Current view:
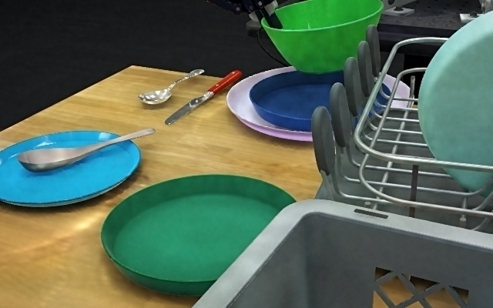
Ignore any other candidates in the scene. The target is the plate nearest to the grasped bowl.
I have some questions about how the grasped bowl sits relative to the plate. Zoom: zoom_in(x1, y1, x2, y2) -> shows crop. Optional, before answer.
zoom_in(140, 0, 440, 300)
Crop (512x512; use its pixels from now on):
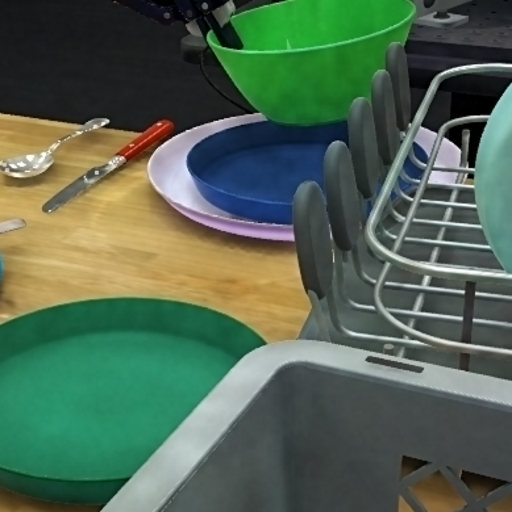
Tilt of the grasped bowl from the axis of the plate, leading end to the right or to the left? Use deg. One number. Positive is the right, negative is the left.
+7
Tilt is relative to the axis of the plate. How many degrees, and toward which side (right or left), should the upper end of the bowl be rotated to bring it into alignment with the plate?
7° to the right
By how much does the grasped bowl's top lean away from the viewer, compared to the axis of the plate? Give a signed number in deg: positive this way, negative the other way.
0
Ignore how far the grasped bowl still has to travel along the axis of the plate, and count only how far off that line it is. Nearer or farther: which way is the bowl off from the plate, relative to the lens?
Farther
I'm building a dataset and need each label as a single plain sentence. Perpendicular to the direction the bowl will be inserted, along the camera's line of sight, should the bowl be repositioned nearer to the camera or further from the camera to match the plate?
It should be repositioned nearer to the camera.
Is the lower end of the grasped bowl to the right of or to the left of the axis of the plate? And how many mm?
Right, 10 mm
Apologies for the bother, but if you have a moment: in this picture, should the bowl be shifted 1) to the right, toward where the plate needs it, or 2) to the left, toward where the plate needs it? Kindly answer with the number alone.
2
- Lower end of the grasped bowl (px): (319, 107)
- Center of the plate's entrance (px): (306, 157)
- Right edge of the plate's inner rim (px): (427, 158)
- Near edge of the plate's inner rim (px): (305, 203)
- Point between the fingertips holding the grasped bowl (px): (231, 54)
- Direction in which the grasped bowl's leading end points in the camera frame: [0.16, 0.90, 0.41]
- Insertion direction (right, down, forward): [0.04, 0.90, 0.43]
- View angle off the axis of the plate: 69°
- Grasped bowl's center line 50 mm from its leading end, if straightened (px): (320, 44)
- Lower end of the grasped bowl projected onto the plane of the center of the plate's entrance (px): (319, 143)
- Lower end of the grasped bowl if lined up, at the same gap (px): (307, 121)
